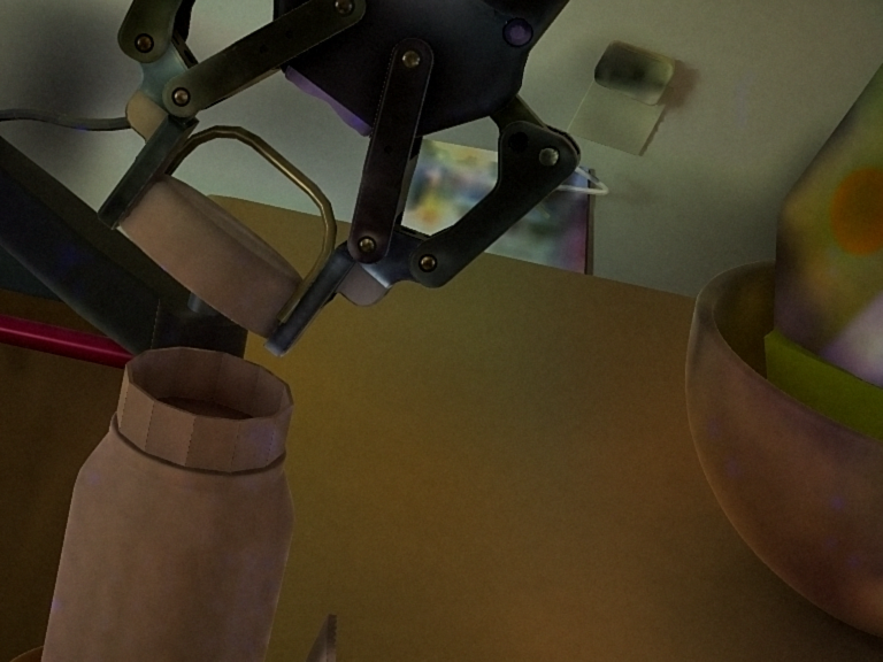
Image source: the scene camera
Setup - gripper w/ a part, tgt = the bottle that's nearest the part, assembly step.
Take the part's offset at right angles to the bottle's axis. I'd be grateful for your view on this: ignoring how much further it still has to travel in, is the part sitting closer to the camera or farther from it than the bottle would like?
closer
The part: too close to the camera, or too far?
Too close
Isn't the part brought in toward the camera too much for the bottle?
Yes
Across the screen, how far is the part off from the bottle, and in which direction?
10.7 mm to the left
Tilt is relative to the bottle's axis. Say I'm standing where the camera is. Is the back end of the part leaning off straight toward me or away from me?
Away
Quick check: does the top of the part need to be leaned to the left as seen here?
Yes.
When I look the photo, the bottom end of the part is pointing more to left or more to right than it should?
left
